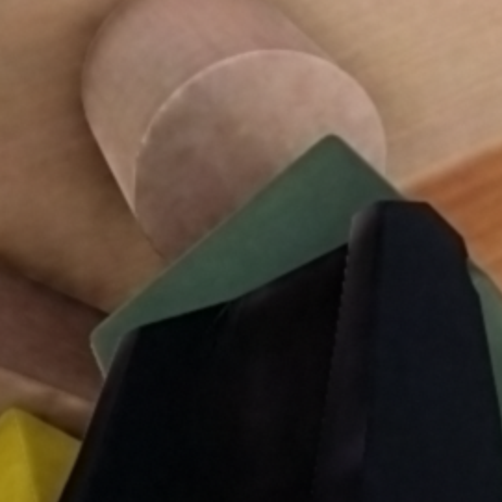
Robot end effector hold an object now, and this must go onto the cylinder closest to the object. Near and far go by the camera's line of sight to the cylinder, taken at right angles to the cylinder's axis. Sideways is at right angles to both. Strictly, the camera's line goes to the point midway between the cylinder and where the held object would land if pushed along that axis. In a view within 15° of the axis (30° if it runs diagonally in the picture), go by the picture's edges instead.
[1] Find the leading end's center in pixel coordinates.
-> [295, 319]

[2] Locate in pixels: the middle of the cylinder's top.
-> [267, 178]

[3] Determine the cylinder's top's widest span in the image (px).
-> 266 px

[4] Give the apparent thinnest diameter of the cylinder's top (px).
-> 231 px

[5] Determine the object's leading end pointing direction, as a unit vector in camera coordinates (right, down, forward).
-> [-0.43, -0.47, 0.77]

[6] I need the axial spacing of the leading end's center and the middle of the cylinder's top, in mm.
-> 21.2 mm

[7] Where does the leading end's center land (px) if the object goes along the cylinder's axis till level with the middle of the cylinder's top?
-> [229, 221]

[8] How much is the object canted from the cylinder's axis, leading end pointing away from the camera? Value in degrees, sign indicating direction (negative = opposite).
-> 1

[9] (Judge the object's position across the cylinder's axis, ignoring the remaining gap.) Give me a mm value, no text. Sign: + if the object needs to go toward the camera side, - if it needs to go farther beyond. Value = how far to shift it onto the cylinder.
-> 1.5

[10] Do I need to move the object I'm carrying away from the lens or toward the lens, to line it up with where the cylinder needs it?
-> I need to move it toward the lens.
